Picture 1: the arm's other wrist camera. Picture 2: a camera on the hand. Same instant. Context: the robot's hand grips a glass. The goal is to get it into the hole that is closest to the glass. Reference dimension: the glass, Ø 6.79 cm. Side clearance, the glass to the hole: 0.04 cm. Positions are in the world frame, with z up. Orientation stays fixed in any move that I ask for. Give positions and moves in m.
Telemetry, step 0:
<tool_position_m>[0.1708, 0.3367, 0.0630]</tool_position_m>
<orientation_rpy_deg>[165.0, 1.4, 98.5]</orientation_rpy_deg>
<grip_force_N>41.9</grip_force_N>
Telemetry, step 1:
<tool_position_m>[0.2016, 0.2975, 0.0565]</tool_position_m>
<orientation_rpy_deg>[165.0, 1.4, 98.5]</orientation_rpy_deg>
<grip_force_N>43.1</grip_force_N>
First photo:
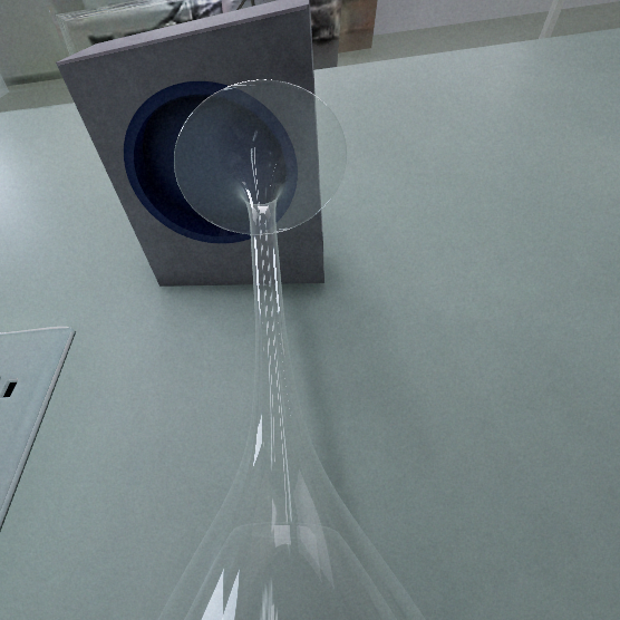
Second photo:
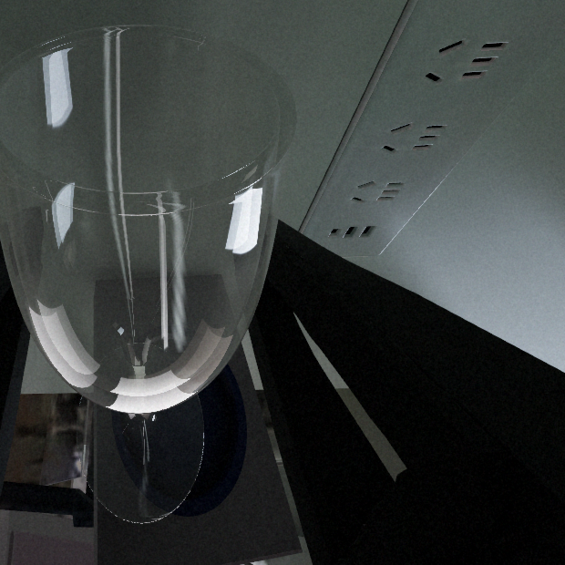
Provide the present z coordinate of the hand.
0.0565 m
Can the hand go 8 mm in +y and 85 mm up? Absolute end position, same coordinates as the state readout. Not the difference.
[0.2016, 0.3055, 0.1415]
